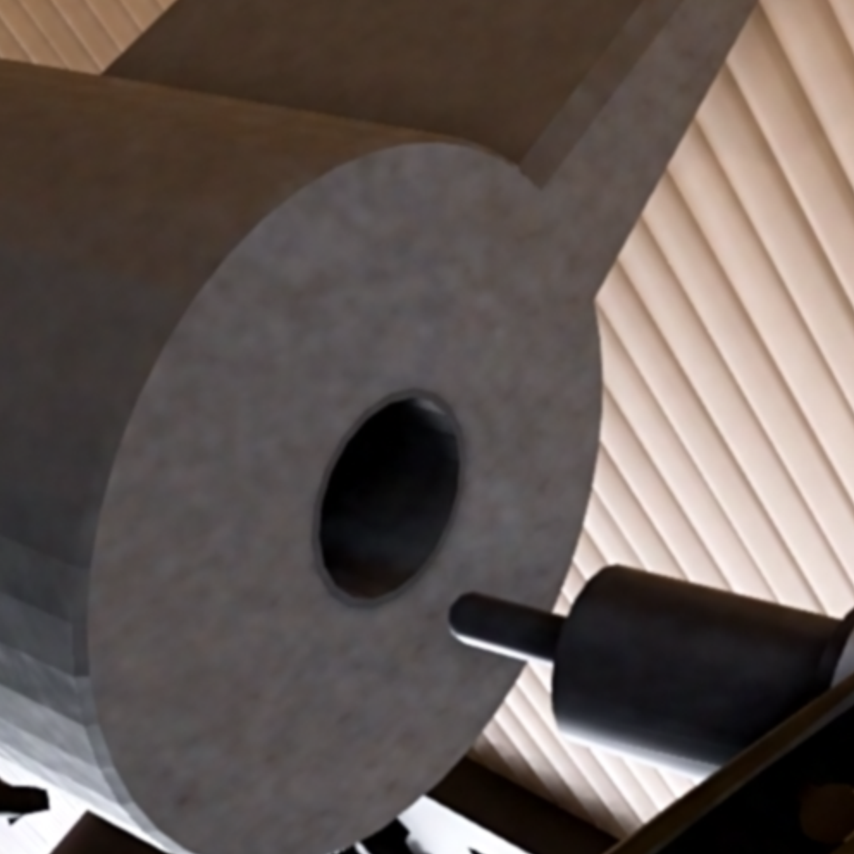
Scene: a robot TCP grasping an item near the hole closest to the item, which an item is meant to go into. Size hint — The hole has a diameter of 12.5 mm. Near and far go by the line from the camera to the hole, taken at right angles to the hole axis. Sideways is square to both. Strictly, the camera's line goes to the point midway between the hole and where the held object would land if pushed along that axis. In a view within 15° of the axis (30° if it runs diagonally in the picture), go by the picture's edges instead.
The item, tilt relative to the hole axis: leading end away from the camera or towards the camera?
towards

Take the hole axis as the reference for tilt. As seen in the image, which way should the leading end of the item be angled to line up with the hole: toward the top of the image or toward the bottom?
top

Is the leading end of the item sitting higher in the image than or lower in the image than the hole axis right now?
lower

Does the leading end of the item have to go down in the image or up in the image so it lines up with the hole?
up

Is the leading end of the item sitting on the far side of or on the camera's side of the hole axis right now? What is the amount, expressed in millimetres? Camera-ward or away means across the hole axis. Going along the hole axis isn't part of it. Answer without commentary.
camera's side, 4.1 mm
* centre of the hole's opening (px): [393, 497]
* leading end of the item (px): [452, 611]
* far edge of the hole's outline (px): [449, 519]
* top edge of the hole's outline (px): [430, 401]
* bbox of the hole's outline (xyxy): [320, 398, 458, 598]
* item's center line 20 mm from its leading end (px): [779, 701]
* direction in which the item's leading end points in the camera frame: [-0.89, -0.09, 0.46]

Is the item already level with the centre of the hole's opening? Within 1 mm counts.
no
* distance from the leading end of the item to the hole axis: 6.4 mm
